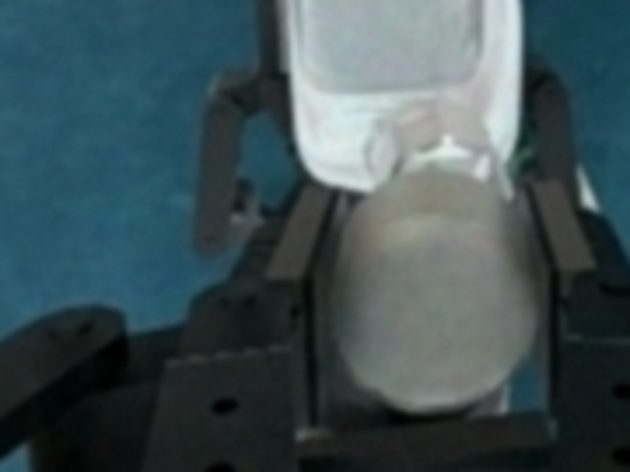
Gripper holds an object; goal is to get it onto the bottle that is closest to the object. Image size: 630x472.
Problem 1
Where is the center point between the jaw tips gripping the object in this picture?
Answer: [433, 252]
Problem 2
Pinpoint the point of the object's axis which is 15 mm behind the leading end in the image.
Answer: [433, 301]
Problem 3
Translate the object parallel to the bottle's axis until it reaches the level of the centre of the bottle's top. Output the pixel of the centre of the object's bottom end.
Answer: [422, 200]
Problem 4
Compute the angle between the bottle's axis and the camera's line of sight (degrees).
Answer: 33
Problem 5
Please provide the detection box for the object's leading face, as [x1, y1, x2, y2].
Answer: [338, 167, 529, 346]
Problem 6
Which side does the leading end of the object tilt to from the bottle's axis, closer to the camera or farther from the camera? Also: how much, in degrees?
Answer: 12° farther
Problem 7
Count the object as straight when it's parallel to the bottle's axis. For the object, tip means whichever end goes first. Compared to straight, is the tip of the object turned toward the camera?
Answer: No
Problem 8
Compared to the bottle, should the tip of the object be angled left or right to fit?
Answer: Left.
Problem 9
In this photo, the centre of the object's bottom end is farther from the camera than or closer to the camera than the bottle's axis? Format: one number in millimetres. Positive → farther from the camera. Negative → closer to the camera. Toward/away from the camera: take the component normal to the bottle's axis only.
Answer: -1
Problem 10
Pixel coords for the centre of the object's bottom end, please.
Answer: [434, 258]
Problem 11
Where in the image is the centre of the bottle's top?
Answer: [446, 199]
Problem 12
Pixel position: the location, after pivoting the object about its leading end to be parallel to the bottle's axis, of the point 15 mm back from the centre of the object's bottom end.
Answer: [446, 315]
